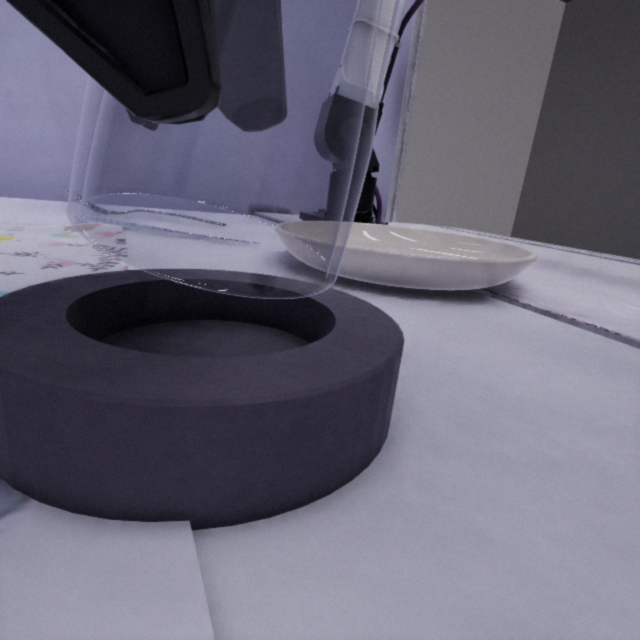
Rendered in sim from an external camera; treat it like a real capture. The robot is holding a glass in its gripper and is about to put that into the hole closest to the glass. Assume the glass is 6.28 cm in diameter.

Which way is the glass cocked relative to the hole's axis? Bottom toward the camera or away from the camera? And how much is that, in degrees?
Away, 11°

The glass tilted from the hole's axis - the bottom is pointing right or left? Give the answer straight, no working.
Left

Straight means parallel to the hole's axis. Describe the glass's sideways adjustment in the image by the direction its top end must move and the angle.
Left, 10°

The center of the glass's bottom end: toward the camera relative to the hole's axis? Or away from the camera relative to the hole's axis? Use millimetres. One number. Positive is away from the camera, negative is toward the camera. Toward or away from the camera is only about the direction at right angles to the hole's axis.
-1.8

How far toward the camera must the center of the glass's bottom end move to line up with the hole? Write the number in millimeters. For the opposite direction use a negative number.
-1.8
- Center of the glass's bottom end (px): (215, 238)
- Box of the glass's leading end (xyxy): [66, 192, 335, 301]
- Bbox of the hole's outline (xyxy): [65, 279, 335, 357]
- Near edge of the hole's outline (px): (210, 357)
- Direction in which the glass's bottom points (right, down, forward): [-0.32, 0.85, 0.41]
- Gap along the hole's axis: 18.2 mm
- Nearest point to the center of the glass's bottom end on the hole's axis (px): (213, 237)
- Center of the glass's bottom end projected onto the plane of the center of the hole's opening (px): (213, 309)
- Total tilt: 15°
